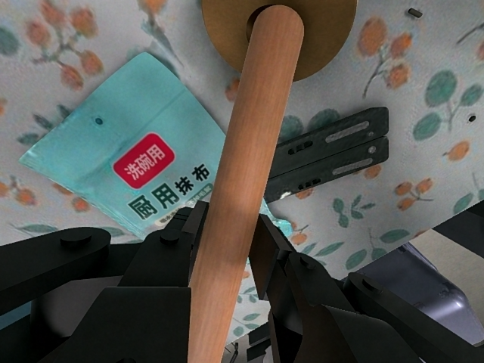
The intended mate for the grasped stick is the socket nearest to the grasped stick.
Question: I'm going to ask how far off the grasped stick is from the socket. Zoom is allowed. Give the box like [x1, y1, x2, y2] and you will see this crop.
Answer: [200, 10, 410, 220]
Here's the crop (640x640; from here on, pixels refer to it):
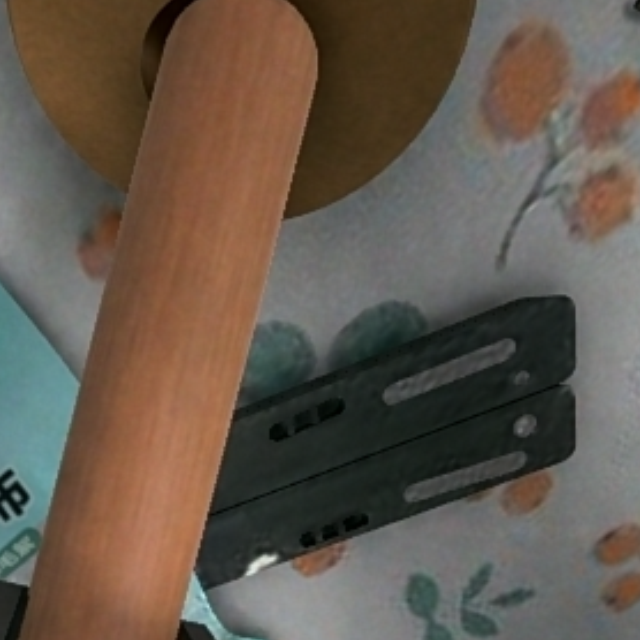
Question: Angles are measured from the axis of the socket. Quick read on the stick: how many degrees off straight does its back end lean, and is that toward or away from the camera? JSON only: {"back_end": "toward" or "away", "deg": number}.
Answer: {"back_end": "away", "deg": 5}
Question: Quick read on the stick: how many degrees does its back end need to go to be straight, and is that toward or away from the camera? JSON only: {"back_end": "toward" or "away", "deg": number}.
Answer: {"back_end": "toward", "deg": 5}
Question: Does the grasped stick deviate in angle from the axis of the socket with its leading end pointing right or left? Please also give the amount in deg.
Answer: Right, 1 deg
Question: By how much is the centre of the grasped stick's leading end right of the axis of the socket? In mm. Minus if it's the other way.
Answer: 3
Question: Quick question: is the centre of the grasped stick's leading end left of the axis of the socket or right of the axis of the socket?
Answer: Right
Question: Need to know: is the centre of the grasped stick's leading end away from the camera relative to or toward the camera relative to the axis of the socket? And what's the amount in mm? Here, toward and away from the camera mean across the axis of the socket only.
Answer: Toward, 6 mm
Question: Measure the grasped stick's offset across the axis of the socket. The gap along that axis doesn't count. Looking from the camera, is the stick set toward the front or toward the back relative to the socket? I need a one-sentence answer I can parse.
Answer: It is set toward the front.
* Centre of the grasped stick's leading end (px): [241, 59]
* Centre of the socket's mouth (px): [218, 78]
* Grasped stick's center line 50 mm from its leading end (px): [169, 349]
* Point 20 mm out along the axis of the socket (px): [194, 180]
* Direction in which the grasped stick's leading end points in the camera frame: [0.24, -0.97, -0.04]
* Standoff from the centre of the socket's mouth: 2 mm
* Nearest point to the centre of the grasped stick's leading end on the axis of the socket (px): [215, 90]
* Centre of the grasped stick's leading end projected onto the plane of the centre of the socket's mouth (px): [244, 46]
